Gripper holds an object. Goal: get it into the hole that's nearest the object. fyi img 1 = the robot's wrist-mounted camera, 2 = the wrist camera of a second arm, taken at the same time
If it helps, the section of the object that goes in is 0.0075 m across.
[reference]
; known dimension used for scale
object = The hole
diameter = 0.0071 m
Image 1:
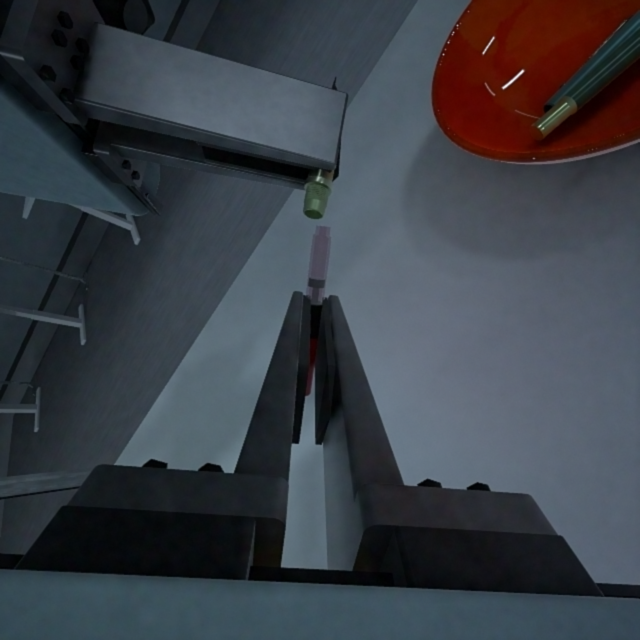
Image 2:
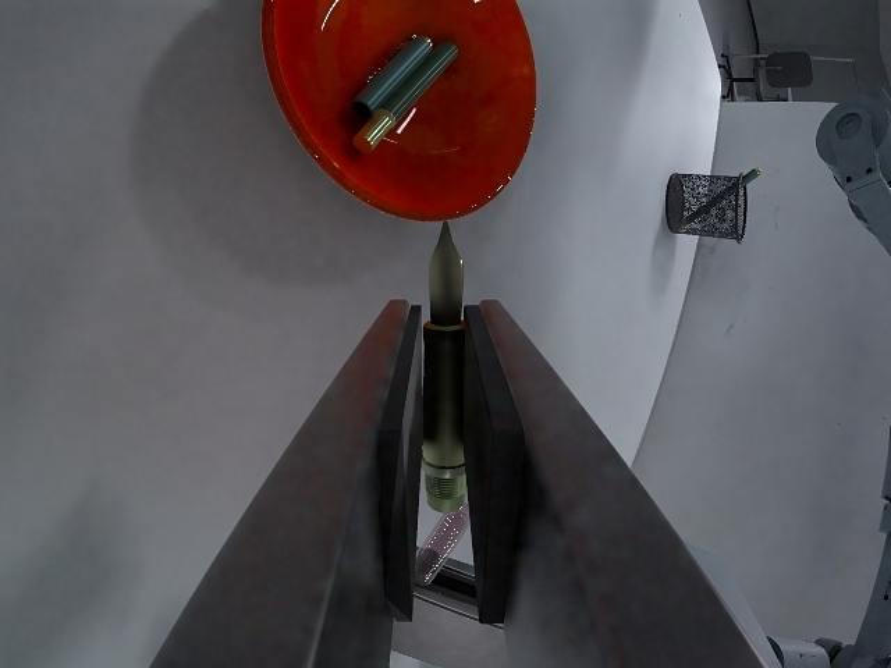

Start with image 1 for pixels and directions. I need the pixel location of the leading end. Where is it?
(323, 226)
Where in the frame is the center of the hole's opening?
(313, 214)
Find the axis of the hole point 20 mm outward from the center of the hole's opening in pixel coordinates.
(303, 263)
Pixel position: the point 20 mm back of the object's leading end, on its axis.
(317, 278)
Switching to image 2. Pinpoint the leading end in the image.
(463, 509)
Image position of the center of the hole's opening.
(445, 502)
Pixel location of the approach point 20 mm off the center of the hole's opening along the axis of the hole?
(445, 564)
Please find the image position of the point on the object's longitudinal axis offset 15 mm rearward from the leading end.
(437, 547)
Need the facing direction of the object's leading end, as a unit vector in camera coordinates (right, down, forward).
[0.41, -0.85, -0.32]
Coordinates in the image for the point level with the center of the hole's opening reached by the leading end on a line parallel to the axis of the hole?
(463, 490)
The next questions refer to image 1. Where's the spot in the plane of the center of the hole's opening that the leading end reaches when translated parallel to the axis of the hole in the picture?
(326, 212)
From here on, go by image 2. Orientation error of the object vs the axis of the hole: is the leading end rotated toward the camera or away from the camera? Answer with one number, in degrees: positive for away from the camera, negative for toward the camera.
-4
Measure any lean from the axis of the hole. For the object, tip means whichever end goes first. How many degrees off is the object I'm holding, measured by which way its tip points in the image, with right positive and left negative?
24°
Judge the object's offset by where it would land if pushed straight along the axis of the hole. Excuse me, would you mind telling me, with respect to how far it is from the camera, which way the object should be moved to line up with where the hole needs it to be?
Nearer the camera
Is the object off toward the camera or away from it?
away
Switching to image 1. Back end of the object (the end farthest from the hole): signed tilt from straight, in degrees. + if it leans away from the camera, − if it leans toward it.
24°
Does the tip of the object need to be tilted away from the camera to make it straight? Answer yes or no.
yes
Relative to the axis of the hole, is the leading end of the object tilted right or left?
left
